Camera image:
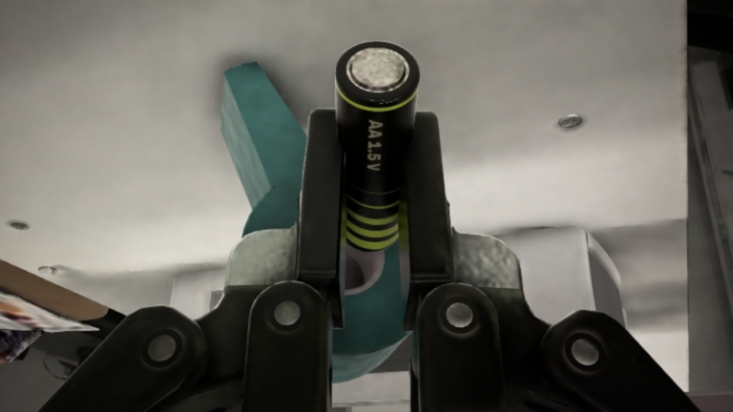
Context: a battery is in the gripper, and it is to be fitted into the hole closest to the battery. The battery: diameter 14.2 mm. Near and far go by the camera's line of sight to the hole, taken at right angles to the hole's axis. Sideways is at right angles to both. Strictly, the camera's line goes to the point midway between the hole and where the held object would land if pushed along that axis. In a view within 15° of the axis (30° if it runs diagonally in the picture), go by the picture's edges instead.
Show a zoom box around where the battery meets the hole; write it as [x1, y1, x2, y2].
[190, 20, 540, 370]
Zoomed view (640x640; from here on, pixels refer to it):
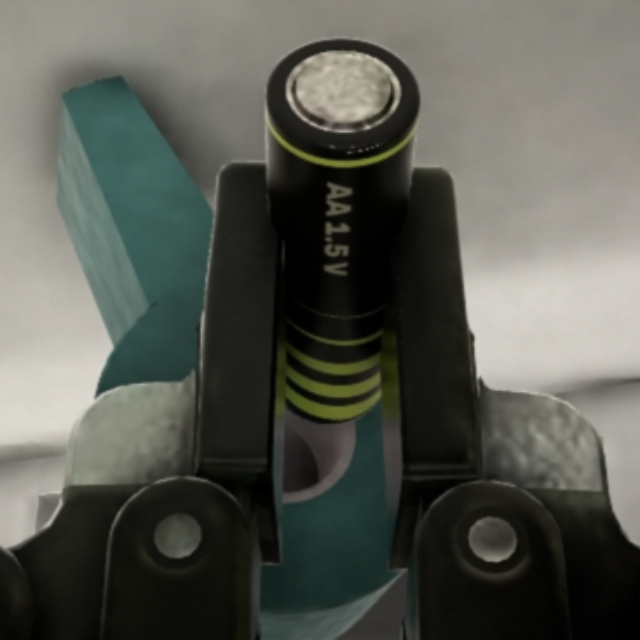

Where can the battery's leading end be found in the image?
(328, 382)

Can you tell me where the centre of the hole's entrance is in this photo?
(279, 428)

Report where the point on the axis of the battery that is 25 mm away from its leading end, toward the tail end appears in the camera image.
(334, 259)

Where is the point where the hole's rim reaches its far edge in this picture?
(306, 374)

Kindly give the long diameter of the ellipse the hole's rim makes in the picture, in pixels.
135

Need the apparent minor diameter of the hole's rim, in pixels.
123

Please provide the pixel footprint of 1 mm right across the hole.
7.5

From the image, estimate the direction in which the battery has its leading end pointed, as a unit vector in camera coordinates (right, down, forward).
[-0.02, 0.55, 0.83]

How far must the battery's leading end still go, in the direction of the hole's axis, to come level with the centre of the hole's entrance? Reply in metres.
0.017 m

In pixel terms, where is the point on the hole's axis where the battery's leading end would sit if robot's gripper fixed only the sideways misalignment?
(303, 377)

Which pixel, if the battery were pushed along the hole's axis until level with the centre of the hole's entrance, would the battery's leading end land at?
(302, 433)

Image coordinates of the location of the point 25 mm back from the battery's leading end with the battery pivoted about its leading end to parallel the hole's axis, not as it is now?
(377, 287)

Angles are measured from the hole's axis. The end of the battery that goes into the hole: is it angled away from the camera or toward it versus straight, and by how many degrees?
Toward the camera, 3°

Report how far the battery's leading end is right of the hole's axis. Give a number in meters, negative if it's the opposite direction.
0.003

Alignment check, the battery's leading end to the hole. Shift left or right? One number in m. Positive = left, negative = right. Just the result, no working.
0.003
